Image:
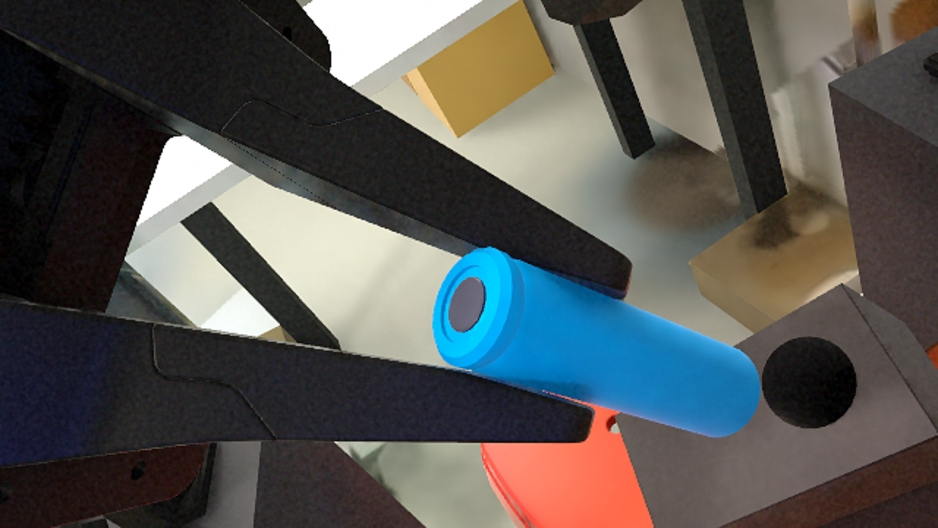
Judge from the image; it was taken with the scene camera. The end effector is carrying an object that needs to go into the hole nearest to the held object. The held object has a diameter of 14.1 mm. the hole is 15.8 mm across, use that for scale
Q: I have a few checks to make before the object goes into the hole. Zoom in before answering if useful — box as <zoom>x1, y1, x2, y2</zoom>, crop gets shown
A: <zoom>438, 28, 938, 528</zoom>
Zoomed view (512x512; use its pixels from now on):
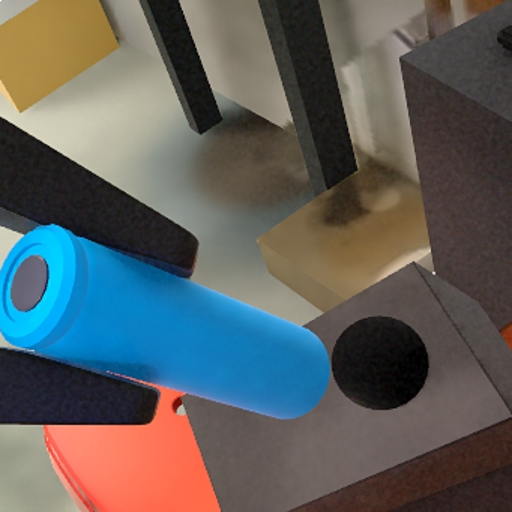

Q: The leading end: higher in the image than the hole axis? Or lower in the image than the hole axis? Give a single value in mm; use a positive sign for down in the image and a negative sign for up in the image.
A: 6

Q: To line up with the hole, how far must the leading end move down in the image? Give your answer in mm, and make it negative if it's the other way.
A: -6

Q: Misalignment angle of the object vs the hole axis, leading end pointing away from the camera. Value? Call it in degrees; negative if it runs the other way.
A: -5

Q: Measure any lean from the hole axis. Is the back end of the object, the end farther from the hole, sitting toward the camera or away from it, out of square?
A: Away from it

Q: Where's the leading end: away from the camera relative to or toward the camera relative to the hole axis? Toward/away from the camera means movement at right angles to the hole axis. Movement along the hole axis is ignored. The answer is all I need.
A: away

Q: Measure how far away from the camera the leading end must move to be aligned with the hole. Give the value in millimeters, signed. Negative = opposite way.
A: -2

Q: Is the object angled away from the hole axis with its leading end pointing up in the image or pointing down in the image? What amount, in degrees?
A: 1 deg down
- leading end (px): x=288, y=372
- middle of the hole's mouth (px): x=377, y=362
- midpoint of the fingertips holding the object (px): x=178, y=324
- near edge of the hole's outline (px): x=426, y=378
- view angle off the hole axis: 24 deg
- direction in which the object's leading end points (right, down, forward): [0.78, 0.30, 0.54]

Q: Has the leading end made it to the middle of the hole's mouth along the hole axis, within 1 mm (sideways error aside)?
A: no
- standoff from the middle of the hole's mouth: 23 mm
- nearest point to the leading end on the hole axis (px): x=311, y=337
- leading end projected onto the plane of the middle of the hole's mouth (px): x=356, y=392
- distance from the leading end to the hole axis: 6 mm
